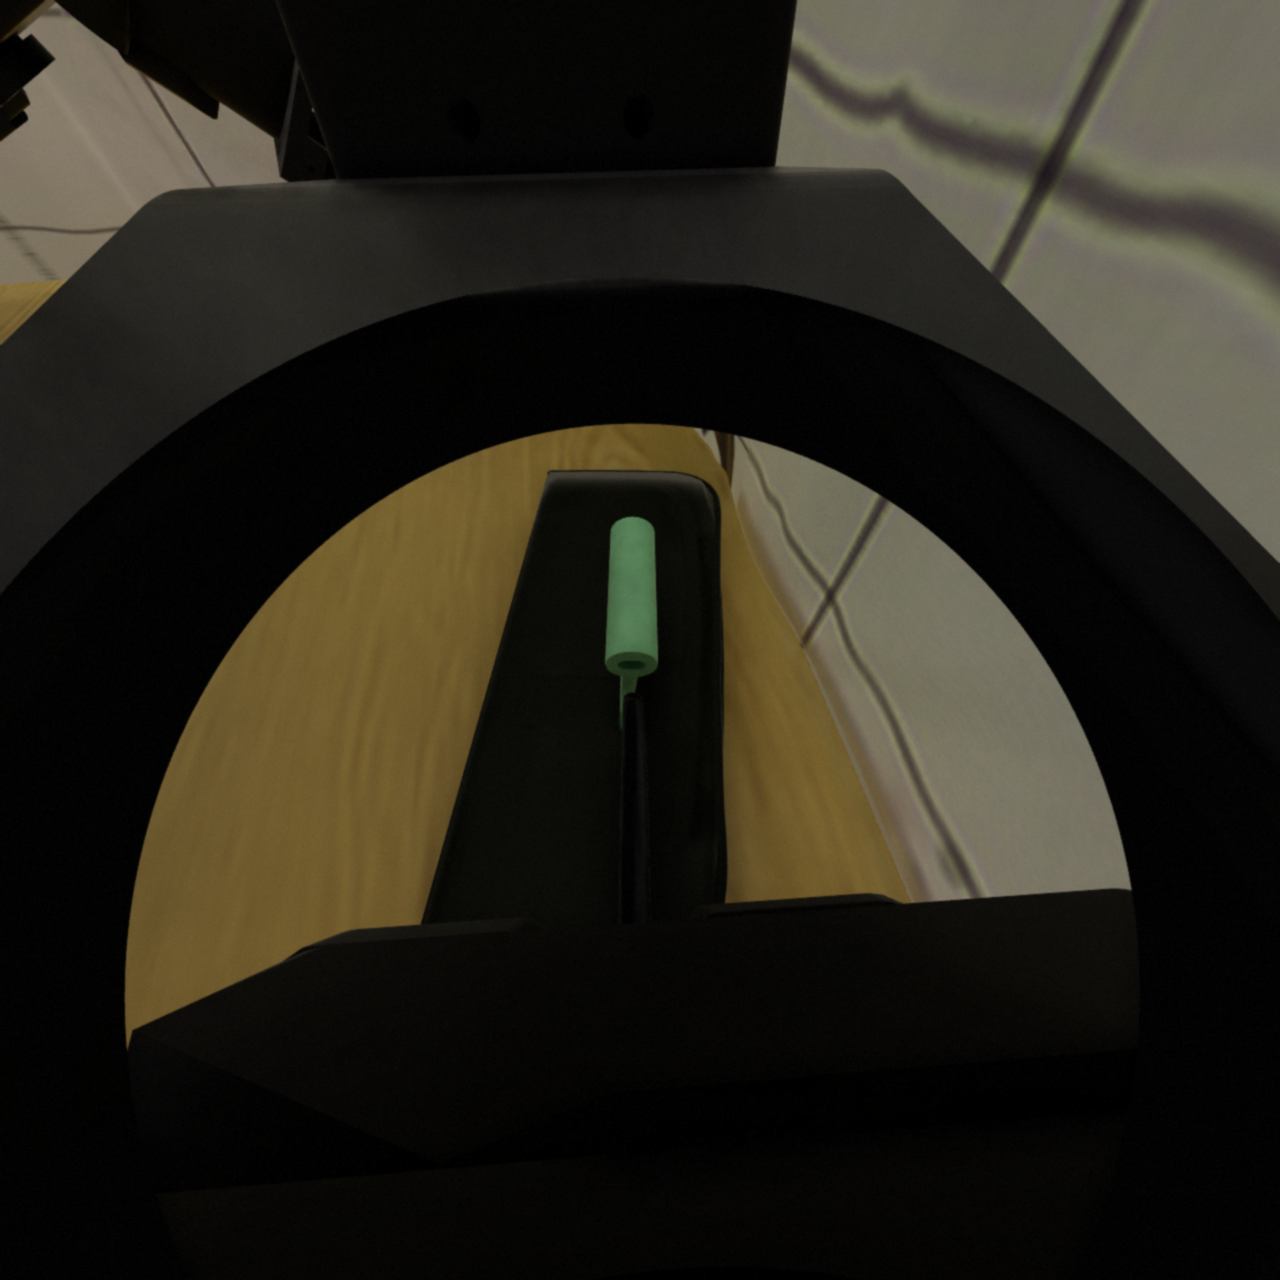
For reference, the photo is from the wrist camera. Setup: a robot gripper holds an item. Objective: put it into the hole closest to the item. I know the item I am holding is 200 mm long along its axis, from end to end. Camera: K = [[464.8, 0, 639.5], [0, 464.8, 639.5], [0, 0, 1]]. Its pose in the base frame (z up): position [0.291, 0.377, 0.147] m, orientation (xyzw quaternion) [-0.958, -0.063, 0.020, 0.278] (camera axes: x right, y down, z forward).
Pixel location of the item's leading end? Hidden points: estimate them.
[632, 692]
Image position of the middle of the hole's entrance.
[631, 665]
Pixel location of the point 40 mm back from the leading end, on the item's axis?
[632, 876]
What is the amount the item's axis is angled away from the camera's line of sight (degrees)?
79°
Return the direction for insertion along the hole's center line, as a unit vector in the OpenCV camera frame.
[0.00, -0.84, 0.54]
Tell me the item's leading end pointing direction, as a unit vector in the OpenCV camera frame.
[-0.01, -0.95, 0.30]
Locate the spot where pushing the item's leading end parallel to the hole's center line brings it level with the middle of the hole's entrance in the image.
[632, 662]
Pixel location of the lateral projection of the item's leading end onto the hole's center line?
[631, 695]
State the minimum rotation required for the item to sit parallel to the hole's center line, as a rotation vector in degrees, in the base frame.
[-15, -2, 0]
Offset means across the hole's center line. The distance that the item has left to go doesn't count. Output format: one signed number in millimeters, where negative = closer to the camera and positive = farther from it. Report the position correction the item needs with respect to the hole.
1.6
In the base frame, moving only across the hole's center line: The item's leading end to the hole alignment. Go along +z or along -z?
-z
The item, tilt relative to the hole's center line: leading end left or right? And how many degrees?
0°
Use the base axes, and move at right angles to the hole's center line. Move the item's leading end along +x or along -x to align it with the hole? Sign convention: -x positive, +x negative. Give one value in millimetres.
0.3
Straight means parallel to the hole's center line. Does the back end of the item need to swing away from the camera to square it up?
No
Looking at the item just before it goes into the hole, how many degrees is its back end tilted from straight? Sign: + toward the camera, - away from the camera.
-15°
